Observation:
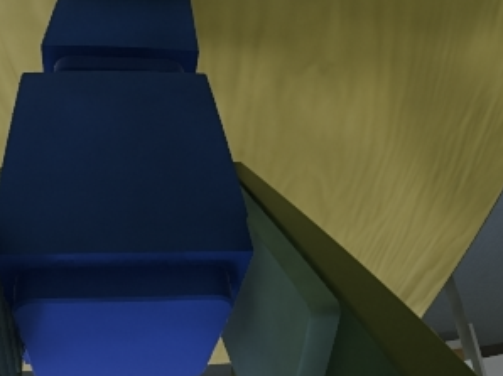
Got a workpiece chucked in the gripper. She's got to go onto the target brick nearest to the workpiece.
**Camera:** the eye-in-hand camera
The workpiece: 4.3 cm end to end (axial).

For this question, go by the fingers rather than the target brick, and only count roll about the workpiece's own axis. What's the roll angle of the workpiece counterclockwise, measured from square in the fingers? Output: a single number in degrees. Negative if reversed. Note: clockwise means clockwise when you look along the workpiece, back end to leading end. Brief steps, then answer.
Across its leading end, its midline runs from x=29, y=141 to x=194, y=141
Square in the fingers, that would run from x=30, y=143 to x=194, y=139
So it's rolled about 1° clockwise
Final answer: -1

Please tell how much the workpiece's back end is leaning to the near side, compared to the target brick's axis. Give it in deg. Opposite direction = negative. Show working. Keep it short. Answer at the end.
Leading end at x=112, y=140
30 mm back along its center line: x=118, y=269
If it were straight, that would be at x=102, y=273
The difference has a component of 4.0 px to the near side
At about 3.48 px/mm, that's 4.0 / 3.48 = 1.1 mm
Its back end leans asin(1.1 / 30) = 2° that way, so its leading end points to the far side
Final answer: 2

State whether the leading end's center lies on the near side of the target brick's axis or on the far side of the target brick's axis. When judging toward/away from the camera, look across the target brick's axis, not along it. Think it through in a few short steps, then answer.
Leading end at x=112, y=140, target brick at x=117, y=121
Gap along the axis ≈ 10.6 mm
Pushed straight on, it lands at x=115, y=106
Its miss has a component of 14.3 px to the near side
Scale that way ≈ 3.63 px/mm
Offset = 14.3 / 3.63 = 3.9 mm
Final answer: near side

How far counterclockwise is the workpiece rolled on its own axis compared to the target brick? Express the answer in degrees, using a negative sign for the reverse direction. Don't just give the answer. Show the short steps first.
Across its leading end, its midline runs from x=29, y=141 to x=194, y=141
Matched to the target brick, that would run from x=29, y=142 to x=194, y=140
So it's rolled about 1° clockwise
Final answer: -1

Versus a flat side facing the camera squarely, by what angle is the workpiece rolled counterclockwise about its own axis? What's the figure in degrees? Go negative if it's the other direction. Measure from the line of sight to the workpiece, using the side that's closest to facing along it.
-3

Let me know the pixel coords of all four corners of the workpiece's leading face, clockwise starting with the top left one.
x=21, y=71, x=206, y=72, x=184, y=196, x=37, y=198

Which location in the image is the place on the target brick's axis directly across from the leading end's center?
x=114, y=155
